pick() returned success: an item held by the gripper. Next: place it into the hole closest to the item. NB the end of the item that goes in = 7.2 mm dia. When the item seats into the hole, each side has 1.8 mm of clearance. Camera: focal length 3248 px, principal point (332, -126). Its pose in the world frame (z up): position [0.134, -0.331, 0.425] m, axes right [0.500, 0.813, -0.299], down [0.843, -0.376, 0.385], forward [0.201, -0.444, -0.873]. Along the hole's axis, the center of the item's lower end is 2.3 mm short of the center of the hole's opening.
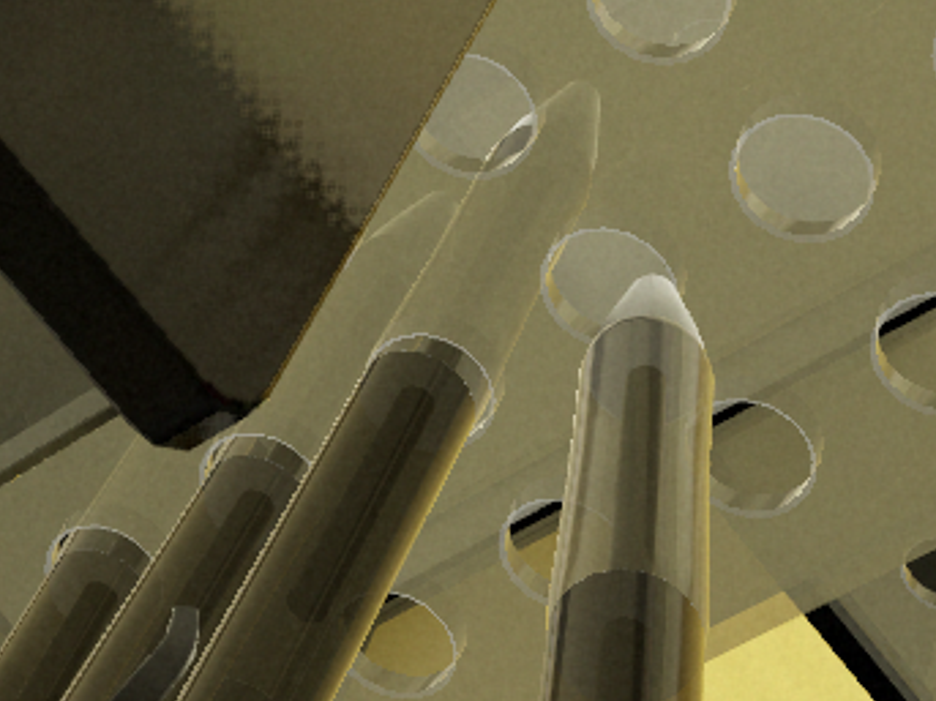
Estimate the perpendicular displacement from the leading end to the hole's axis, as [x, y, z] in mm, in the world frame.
[-0.5, -4.6, 0.0]
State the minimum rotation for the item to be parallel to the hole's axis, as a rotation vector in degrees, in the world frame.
[12, 0, 0]
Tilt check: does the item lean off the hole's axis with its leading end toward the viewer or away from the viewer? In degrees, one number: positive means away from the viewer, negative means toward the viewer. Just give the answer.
9
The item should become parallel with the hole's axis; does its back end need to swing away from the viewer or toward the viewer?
Away
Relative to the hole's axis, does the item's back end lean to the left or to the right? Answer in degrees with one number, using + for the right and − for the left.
8
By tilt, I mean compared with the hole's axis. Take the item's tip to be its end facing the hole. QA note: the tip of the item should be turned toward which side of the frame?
Right
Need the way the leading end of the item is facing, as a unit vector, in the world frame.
[0.00, -0.20, -0.98]
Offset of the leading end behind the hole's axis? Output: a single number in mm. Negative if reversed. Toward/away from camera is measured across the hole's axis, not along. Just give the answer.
-3.2
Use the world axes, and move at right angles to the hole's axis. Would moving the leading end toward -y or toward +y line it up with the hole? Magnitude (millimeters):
-y, 4.6 mm
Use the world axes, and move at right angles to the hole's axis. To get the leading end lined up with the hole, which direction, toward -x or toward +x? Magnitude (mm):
-x, 0.5 mm
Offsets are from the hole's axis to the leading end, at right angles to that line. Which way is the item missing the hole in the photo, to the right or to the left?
It's missing it to the right.
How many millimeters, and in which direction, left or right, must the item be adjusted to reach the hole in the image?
3.4 mm, left
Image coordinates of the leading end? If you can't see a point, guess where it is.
(653, 289)
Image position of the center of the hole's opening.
(609, 288)
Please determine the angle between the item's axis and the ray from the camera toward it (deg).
25°
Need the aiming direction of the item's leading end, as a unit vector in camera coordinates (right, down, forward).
[0.13, -0.31, 0.94]
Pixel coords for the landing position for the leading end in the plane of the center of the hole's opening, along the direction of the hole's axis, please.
(659, 276)
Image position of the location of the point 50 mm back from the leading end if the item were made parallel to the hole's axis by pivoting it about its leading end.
(500, 646)
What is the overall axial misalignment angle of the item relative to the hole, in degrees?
12°
